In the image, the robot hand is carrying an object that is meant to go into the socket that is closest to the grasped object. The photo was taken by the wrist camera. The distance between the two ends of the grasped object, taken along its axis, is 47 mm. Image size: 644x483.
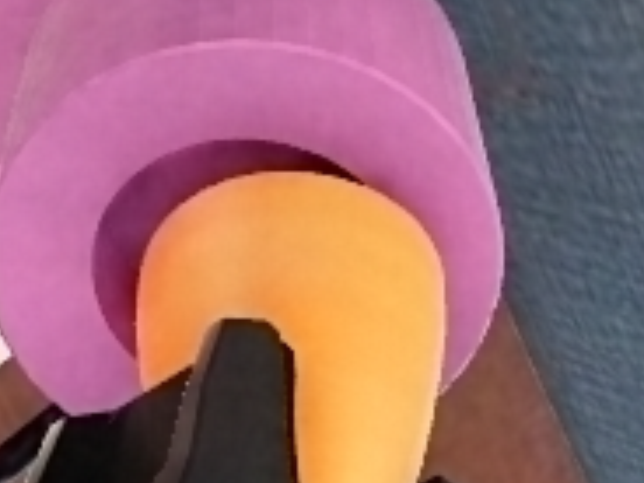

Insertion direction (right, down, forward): [-0.02, -0.51, 0.86]

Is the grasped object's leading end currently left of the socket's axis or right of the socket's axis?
Right

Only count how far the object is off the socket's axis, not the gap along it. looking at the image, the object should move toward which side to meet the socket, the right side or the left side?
the left side
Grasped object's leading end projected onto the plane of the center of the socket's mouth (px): (288,273)
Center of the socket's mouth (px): (243,274)
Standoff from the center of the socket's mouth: 3.5 mm

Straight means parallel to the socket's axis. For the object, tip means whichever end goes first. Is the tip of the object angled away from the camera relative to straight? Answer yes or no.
no

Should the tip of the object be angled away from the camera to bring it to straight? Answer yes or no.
yes
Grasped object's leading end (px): (289,290)
